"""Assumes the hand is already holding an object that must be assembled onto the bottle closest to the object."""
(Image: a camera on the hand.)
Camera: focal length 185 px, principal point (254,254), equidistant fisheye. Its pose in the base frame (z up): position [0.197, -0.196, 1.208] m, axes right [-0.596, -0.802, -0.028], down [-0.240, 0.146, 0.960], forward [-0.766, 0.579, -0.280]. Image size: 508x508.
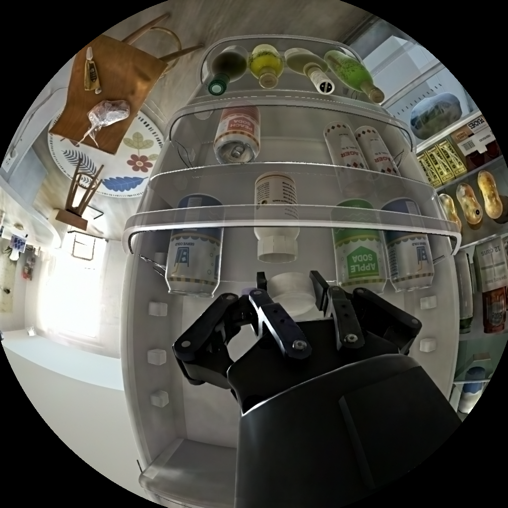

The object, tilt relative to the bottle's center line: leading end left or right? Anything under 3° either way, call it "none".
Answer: Left
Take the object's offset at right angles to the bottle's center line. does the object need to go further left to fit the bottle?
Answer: yes
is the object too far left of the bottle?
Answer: no
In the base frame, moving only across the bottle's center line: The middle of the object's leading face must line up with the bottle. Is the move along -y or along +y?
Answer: +y
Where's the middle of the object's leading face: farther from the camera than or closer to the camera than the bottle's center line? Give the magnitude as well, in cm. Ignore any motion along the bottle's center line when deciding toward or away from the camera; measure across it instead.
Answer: Unclear from this view: somewhere between 0.50 cm closer and 1.00 cm farther. A closer look or another angle would help.
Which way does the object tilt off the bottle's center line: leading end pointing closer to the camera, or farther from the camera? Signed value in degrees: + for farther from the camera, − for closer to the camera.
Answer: 29
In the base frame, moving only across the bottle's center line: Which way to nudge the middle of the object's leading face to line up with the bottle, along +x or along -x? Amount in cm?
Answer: +x, 0.37 cm
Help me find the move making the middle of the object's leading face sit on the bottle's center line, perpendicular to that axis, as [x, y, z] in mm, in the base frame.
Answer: [3.7, 8.8, 0.0]
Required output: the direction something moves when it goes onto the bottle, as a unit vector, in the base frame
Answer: [0.00, 0.00, -1.00]
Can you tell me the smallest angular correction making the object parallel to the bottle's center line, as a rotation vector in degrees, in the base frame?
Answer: [-19, -23, 0]
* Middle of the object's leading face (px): (288,287)
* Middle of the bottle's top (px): (277,258)
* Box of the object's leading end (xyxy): [263, 271, 312, 300]
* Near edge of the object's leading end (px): (287,272)
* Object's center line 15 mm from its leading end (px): (290,302)
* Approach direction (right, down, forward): [0.03, -0.96, 0.28]
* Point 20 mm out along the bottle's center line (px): (277,279)
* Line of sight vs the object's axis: 56°
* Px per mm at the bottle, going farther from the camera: 0.3
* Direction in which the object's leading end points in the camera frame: [-0.01, -0.70, 0.72]
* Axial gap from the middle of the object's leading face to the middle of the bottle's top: 2.74 cm
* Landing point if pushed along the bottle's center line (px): (287,258)
